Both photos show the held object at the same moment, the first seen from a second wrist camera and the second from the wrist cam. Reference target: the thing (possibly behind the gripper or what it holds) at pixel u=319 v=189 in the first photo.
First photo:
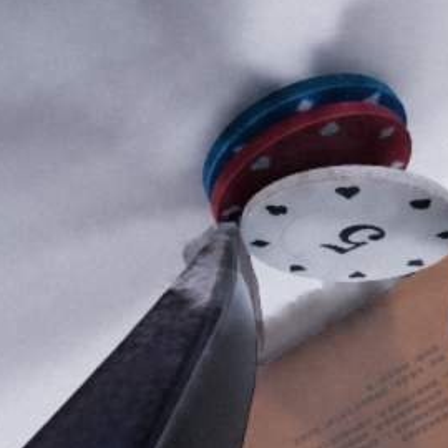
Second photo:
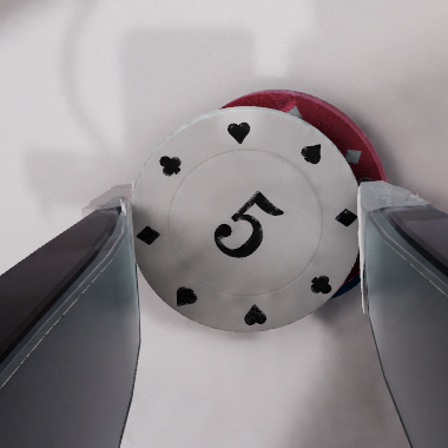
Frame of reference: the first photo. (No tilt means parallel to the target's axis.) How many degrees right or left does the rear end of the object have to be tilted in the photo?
23.0° right.
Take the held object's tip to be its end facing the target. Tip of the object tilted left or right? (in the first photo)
Right
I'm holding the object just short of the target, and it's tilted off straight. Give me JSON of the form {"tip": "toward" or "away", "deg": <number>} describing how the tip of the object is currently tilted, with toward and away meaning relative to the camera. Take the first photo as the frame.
{"tip": "away", "deg": 4.7}
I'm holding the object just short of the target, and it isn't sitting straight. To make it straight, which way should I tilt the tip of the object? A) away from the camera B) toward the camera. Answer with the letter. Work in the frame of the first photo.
B
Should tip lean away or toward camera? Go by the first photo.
toward
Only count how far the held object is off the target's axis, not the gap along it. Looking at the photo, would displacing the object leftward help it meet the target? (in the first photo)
Yes
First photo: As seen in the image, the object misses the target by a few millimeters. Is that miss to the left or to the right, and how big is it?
To the right, 2 mm
